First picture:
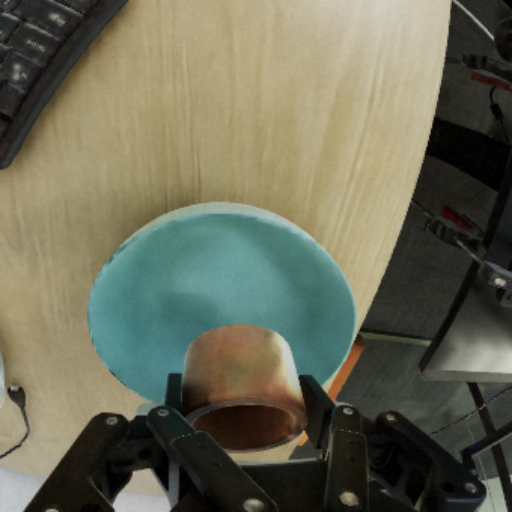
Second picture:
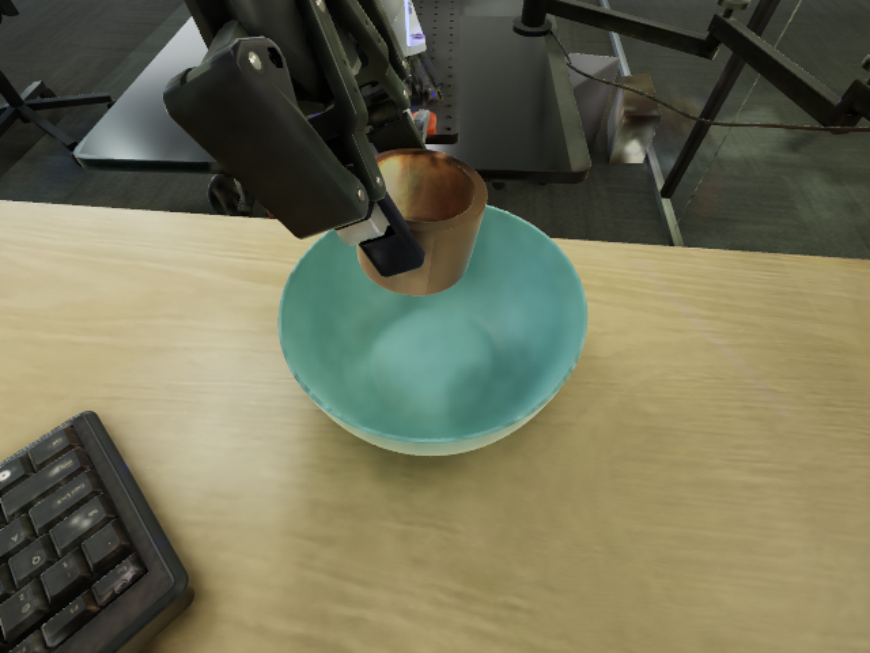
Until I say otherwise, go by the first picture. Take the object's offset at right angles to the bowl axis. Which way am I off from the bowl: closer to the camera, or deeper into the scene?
Closer to the camera.
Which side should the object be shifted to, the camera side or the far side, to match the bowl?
The far side, 10.5 mm.
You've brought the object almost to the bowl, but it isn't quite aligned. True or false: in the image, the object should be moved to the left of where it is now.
True
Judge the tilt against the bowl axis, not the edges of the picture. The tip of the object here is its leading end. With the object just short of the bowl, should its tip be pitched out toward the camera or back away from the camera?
Back away from the camera
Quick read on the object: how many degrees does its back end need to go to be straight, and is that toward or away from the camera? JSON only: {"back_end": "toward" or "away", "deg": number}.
{"back_end": "toward", "deg": 6}
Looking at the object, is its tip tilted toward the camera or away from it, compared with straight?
toward
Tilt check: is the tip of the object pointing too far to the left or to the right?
left
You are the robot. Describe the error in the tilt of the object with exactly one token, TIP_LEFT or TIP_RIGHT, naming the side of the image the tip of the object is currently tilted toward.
TIP_LEFT
